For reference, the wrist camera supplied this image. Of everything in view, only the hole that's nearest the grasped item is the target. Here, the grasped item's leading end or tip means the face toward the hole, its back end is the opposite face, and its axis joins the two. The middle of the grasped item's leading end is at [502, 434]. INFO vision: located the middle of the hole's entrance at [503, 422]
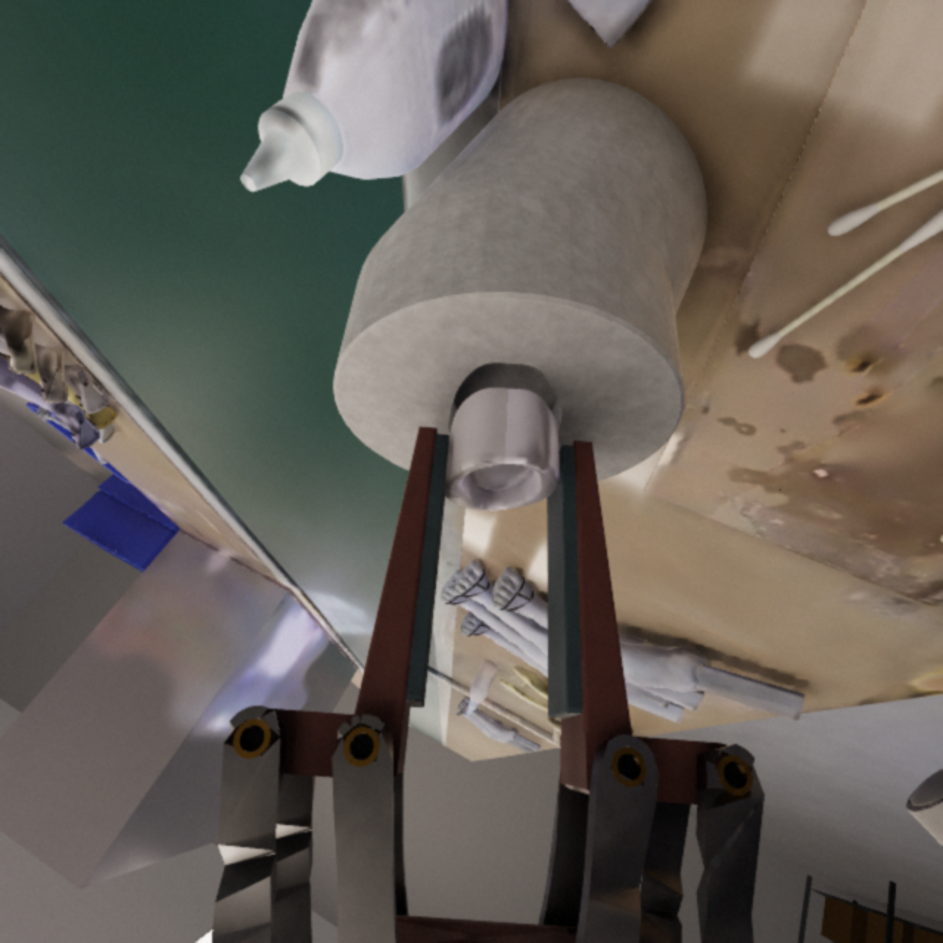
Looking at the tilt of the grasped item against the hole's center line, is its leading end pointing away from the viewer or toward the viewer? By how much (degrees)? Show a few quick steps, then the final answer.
If it were straight, the grasped item would be seen about 59° from end-on
It's seen about 65° from end-on
Its back end leans 65 - 59 = 6° away from the viewer, so its leading end points toward the viewer
Answer: 6° toward
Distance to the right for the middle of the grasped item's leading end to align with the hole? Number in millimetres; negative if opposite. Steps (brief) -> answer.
Leading end at [502, 434], hole at [503, 422]
Gap along the axis ≈ 3.7 mm
Pushed straight in, it lands at [503, 422]
Its miss has a component of 0.5 px to the left
Scale that way ≈ 3.79 px/mm
Offset = 0.5 / 3.79 = 0.1 mm
Answer: 0.1
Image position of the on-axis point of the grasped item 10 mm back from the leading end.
[500, 469]
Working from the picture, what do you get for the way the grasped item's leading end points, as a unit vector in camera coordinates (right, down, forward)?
[0.07, -0.93, 0.36]
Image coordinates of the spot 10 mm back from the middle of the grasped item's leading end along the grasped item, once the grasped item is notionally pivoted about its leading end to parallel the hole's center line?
[500, 468]
